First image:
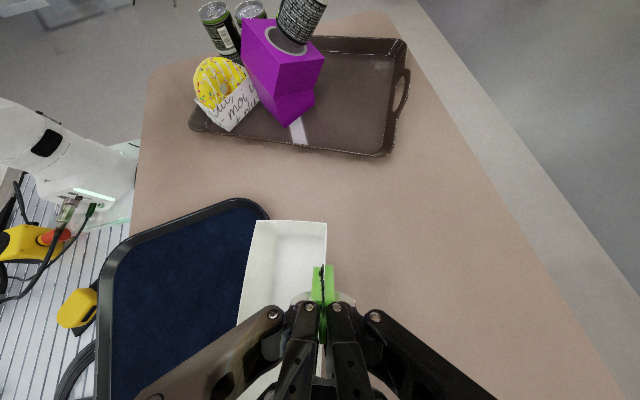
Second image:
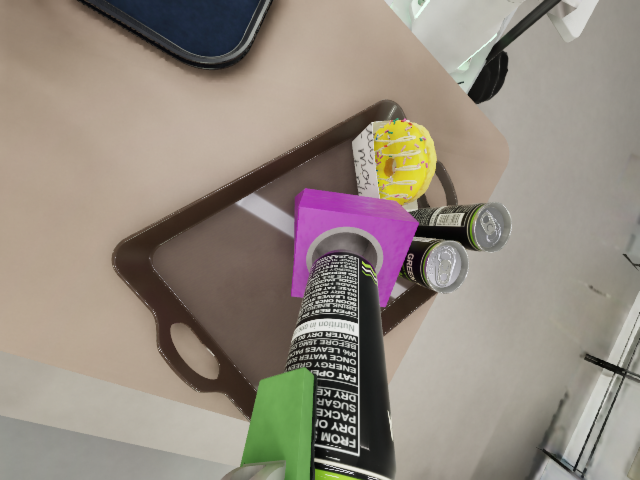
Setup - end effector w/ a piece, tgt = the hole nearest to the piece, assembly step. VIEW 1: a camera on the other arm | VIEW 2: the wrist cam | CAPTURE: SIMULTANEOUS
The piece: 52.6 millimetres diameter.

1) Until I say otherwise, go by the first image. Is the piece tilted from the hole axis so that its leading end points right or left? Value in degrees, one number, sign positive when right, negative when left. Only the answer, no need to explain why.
-11

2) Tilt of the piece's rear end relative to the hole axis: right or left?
right

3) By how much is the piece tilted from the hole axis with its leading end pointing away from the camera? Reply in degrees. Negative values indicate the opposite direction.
-2

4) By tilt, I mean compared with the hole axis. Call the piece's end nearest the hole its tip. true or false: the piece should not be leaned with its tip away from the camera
false

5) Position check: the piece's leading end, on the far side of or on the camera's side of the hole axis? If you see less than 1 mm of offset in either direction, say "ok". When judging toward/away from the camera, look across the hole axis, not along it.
far side

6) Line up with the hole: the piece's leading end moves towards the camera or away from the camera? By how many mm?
towards, 1.8 mm

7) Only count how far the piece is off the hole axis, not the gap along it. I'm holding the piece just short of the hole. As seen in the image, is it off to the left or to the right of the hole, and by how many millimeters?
To the right, 3.0 mm

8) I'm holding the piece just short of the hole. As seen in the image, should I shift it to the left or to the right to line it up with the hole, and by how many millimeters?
To the left, 3.0 mm
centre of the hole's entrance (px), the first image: [286, 40]
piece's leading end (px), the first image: [289, 36]
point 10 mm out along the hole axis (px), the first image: [288, 33]
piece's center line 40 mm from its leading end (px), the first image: [302, 7]
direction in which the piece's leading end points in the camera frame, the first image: [-0.55, 0.40, 0.73]
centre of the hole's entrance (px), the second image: [344, 261]
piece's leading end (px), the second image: [343, 268]
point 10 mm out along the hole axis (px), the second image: [345, 268]
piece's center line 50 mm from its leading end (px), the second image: [338, 324]
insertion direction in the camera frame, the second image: [0.02, -0.47, 0.88]
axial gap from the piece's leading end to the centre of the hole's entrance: 5.8 mm
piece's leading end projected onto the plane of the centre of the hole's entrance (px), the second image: [342, 264]
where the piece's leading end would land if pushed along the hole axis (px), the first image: [288, 41]
